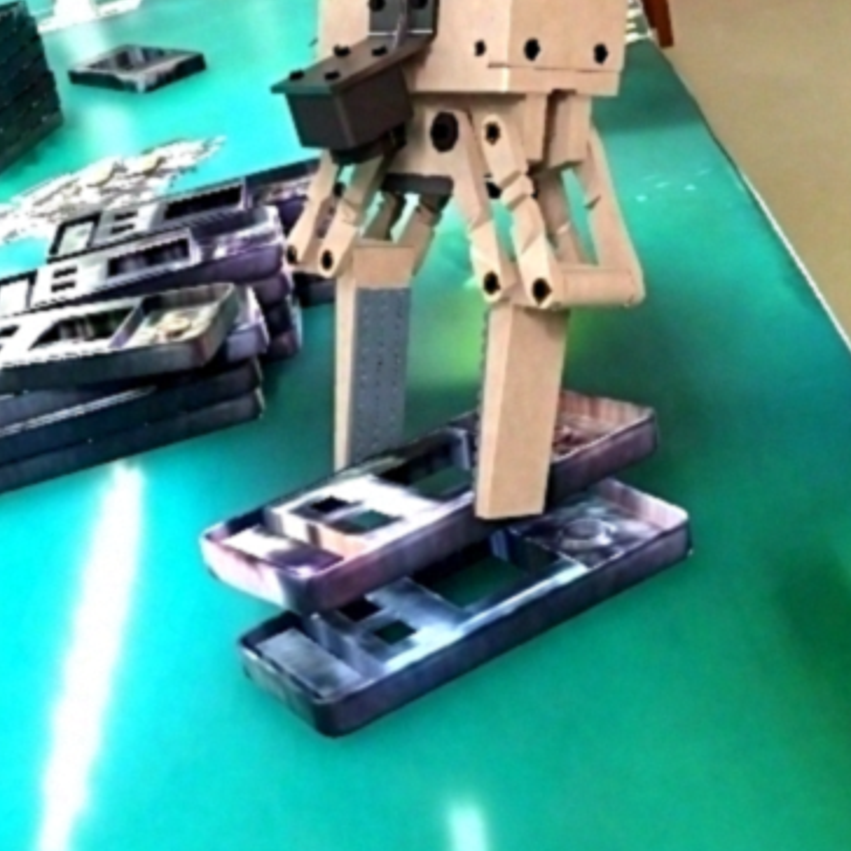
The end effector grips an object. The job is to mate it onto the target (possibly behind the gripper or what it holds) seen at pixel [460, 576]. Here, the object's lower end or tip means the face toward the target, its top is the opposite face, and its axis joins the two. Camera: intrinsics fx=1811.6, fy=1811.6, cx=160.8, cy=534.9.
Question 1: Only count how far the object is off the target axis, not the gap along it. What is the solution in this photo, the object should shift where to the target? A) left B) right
B
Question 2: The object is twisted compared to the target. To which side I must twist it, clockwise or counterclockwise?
Clockwise
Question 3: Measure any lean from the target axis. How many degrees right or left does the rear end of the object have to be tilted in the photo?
2° left.
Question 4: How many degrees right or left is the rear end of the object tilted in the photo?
2° right.
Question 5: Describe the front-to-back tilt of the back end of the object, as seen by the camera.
Leaning away from the camera
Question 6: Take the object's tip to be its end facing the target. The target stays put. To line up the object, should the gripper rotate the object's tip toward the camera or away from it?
Rotate the tip 4° away from the camera.
